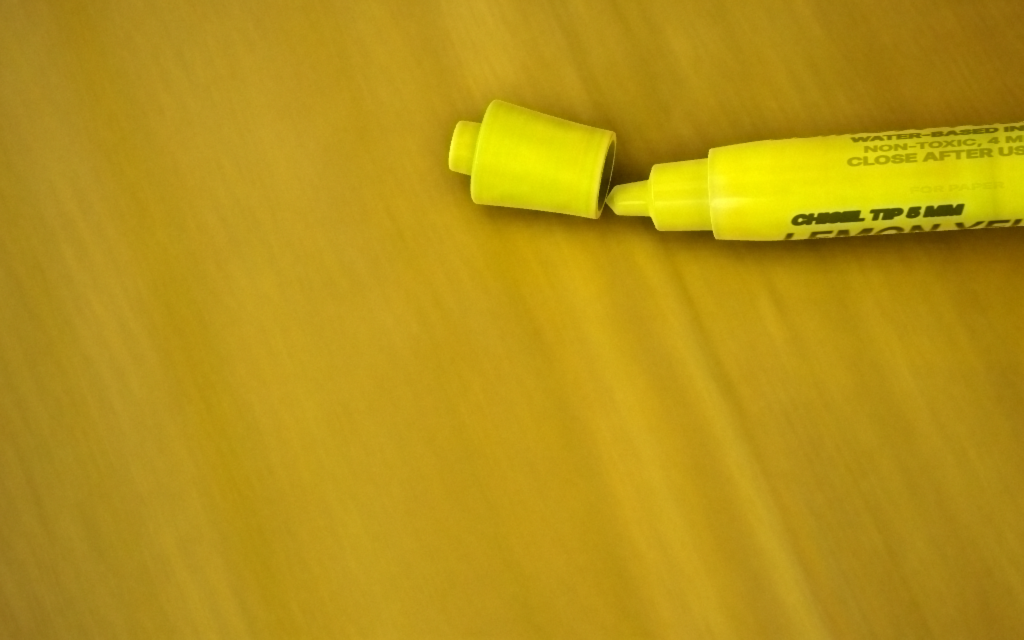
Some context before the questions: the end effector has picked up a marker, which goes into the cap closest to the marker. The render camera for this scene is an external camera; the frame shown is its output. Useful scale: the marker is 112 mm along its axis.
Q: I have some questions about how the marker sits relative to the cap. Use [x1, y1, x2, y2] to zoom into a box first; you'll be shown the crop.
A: [580, 70, 820, 310]
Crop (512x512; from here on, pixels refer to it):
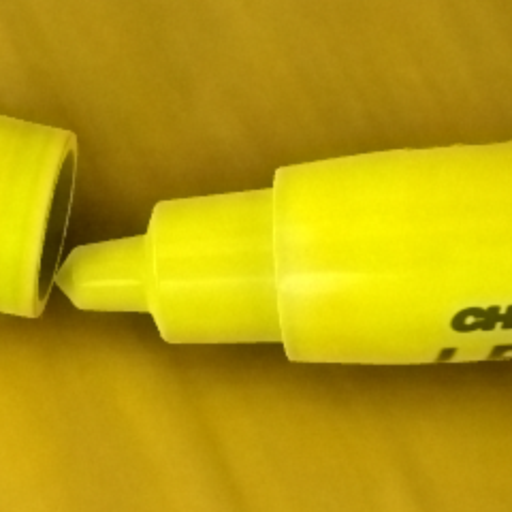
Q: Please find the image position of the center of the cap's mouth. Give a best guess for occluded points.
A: (55,225)
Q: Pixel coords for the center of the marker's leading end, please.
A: (53,279)
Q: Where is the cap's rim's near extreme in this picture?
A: (46,223)
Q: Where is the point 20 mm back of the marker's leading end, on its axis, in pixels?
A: (294,263)
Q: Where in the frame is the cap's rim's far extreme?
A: (64,227)
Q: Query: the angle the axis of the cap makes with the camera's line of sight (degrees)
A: 83
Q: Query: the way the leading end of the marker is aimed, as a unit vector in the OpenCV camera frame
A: [-0.99, 0.06, 0.16]
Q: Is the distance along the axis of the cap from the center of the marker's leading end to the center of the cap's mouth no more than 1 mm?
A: yes
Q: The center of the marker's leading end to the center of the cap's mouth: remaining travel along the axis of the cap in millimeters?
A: 0.7 mm
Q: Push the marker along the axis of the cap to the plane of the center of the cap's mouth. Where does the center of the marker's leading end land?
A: (45,278)
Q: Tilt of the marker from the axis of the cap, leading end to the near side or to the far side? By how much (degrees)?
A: 1° to the far side
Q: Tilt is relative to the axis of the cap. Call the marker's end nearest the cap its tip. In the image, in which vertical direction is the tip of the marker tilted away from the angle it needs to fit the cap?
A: Down
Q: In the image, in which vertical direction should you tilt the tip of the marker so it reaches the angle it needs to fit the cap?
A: Up
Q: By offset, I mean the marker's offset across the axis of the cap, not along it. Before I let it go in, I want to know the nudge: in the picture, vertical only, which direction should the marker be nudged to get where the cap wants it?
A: Up
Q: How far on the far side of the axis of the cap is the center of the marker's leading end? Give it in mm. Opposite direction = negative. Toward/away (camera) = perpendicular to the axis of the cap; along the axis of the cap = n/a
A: -0.1
